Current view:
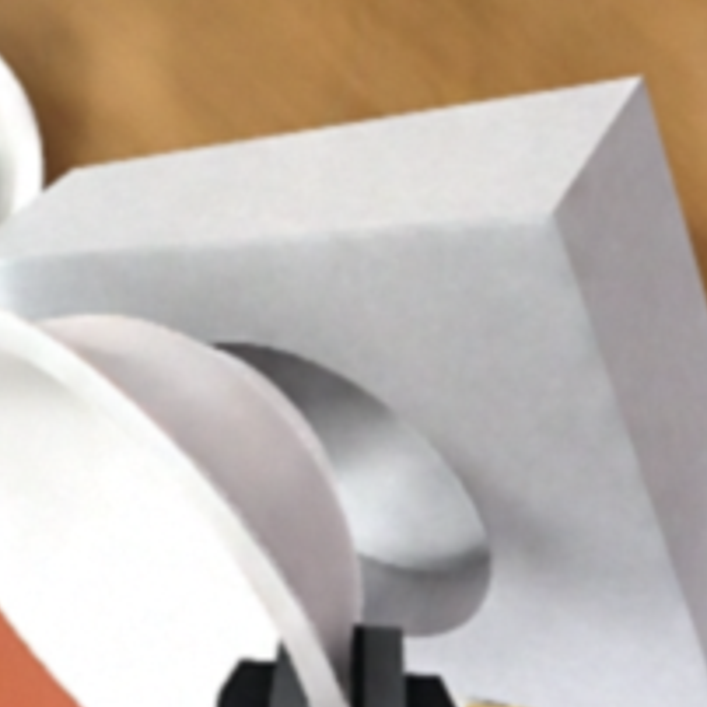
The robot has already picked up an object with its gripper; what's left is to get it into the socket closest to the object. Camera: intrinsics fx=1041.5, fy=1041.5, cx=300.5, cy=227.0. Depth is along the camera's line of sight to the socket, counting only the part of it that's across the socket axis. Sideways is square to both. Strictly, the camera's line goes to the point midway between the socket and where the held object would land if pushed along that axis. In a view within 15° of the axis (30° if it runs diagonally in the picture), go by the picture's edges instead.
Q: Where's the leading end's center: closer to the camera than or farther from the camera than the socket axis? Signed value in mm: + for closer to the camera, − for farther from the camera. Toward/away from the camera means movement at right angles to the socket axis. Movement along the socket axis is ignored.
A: 19.3
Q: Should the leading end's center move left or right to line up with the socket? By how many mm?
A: 14.2 mm right
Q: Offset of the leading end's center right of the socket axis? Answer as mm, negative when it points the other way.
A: -14.2
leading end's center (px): (245, 448)
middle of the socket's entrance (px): (309, 498)
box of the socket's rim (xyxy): [154, 342, 490, 636]
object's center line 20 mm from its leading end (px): (158, 525)
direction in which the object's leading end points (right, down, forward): [0.63, -0.46, 0.62]
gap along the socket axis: 12.3 mm
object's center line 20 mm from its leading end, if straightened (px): (174, 536)
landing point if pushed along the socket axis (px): (283, 400)
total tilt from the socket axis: 8.7 degrees
